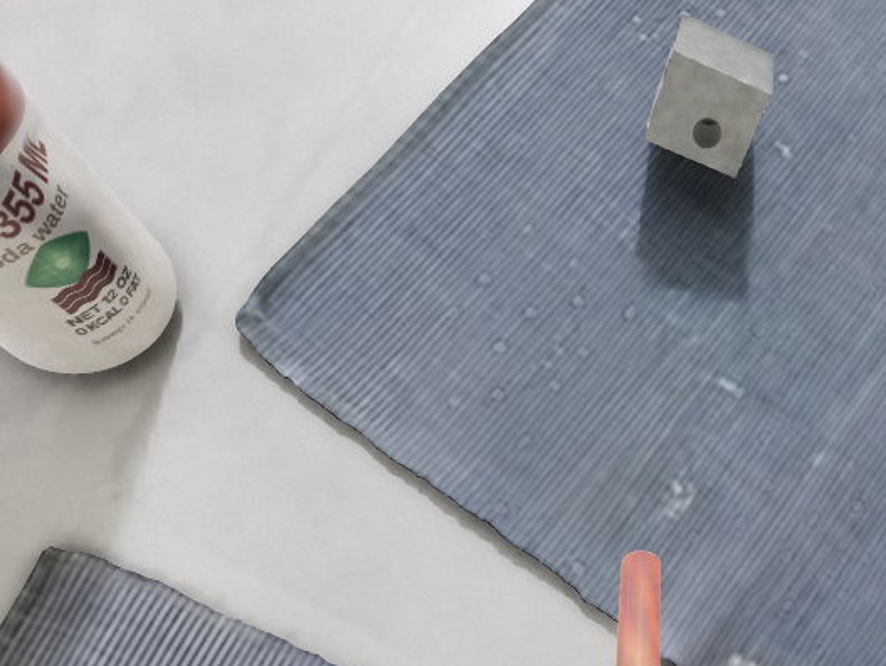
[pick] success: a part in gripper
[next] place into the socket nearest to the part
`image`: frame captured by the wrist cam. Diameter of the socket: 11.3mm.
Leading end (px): (641, 562)
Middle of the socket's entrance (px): (707, 133)
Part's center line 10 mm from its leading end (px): (640, 599)
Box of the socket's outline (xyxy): [692, 118, 721, 148]
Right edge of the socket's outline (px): (721, 135)
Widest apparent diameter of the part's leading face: 40 px
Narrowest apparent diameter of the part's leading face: 26 px
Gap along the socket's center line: 213.6 mm
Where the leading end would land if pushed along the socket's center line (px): (705, 140)
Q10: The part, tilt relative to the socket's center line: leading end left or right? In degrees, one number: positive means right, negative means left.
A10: -5
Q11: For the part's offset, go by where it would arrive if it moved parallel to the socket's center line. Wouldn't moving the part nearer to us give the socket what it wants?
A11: Yes
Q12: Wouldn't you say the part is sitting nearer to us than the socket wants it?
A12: No
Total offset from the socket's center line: 2.8 mm
